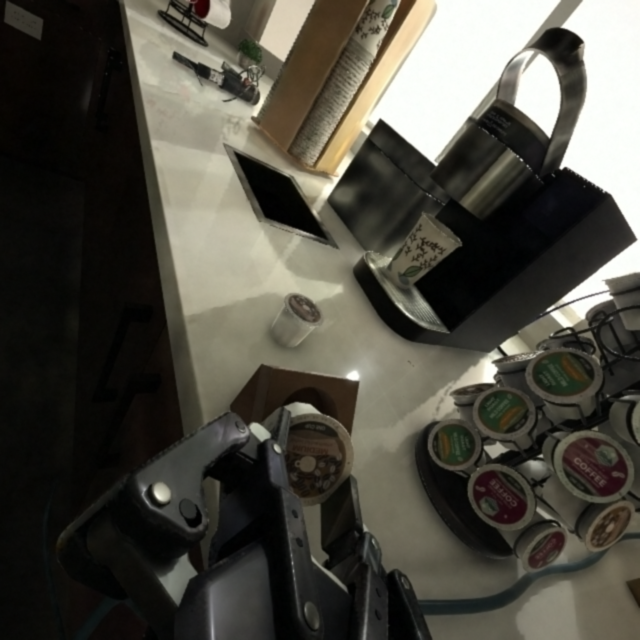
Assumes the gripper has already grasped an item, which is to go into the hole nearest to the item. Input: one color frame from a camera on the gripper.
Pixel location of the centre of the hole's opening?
(308, 419)
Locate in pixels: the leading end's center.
(297, 429)
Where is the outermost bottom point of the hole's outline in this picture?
(308, 451)
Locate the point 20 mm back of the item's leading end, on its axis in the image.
(301, 441)
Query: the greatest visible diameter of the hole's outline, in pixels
66
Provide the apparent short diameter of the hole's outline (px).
58
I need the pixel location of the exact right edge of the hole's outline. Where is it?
(337, 416)
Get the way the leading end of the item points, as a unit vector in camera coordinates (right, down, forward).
[-0.20, -0.05, 0.98]
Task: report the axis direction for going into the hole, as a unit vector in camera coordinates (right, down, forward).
[-0.36, 0.05, 0.93]
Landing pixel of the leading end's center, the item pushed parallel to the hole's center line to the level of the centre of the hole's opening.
(295, 427)
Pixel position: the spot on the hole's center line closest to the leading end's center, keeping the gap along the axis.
(311, 420)
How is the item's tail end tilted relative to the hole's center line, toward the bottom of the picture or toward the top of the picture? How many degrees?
5.5 deg down
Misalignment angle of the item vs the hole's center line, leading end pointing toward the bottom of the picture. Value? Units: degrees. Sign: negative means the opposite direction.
-5.5
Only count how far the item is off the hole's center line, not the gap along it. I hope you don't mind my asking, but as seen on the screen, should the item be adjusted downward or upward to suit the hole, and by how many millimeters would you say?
Upward, 4.8 mm
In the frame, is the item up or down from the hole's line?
It's down from the line in the frame.
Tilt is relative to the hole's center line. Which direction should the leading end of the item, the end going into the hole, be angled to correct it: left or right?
left
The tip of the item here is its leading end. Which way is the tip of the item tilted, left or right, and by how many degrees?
Right, 9.8 degrees
